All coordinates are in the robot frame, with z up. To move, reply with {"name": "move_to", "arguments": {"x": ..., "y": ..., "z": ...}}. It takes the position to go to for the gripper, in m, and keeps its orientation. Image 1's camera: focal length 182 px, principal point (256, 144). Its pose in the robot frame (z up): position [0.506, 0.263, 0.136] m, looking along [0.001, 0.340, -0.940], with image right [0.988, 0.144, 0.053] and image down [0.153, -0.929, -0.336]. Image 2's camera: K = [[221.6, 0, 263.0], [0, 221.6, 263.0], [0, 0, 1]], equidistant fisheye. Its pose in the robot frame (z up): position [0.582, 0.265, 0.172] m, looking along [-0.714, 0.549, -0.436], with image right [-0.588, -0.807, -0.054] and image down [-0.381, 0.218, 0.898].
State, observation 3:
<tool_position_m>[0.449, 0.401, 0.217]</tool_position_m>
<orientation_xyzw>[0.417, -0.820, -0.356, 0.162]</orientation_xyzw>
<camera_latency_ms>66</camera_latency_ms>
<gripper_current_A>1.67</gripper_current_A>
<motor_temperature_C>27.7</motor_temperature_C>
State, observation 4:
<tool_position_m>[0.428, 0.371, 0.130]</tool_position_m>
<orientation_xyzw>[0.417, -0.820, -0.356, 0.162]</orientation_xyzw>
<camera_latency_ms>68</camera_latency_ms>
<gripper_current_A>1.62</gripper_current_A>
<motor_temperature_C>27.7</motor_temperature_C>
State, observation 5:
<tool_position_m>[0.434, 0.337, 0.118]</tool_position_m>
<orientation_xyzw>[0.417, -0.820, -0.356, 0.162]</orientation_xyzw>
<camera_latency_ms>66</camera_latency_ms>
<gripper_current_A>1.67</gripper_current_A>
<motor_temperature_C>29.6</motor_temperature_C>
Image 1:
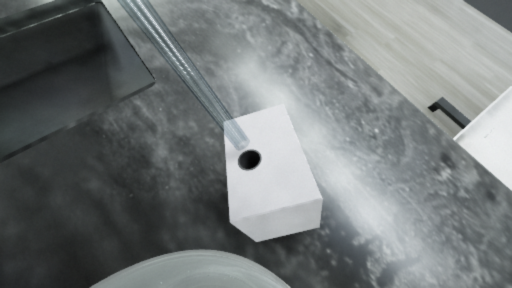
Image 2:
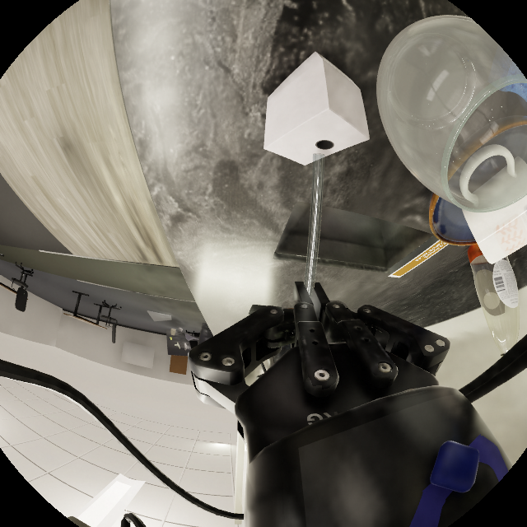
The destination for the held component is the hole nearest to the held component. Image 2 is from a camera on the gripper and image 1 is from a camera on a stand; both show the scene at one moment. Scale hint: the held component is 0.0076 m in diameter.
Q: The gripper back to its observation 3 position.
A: {"name": "move_to", "arguments": {"x": 0.449, "y": 0.401, "z": 0.217}}
